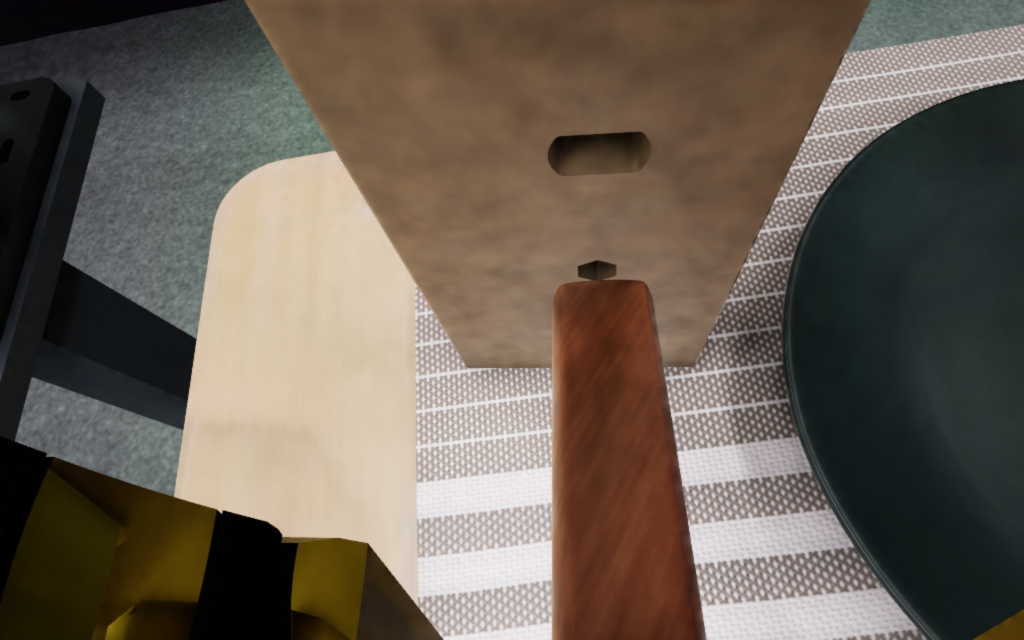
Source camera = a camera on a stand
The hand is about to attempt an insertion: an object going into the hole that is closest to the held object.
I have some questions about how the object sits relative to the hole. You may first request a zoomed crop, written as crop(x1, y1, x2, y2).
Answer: crop(370, 90, 920, 640)
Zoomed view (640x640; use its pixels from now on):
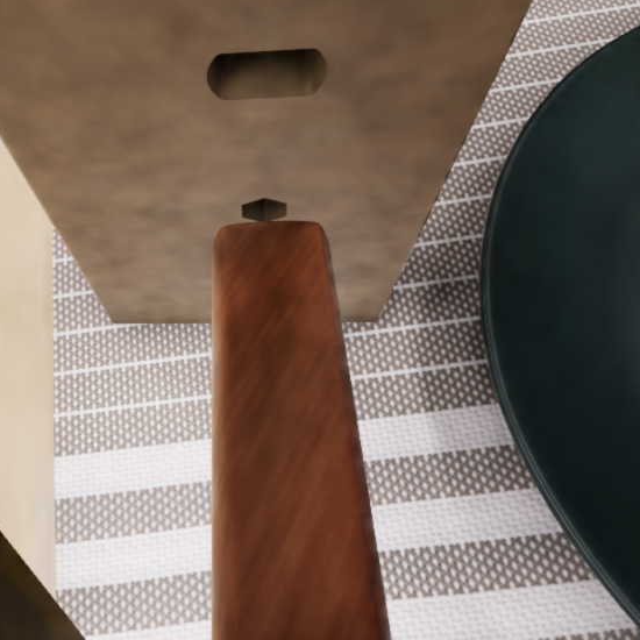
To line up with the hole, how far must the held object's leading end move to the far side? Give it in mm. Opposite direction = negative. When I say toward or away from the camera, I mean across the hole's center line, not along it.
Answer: -8.7
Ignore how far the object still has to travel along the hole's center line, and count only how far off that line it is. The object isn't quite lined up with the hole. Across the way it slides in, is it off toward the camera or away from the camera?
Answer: away
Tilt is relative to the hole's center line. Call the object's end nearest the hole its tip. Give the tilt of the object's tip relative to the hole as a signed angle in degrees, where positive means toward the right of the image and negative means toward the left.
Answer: -2°
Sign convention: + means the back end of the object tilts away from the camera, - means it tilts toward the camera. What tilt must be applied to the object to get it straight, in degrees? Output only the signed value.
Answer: +27
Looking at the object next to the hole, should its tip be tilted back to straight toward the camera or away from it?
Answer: Its tip should be tilted back toward the camera.
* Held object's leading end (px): (269, 239)
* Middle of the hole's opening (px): (266, 75)
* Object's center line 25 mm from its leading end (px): (279, 367)
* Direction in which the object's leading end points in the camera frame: [0.07, -0.63, 0.77]
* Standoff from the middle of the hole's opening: 22.8 mm
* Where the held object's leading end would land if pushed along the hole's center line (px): (265, 111)
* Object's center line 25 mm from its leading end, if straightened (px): (274, 411)
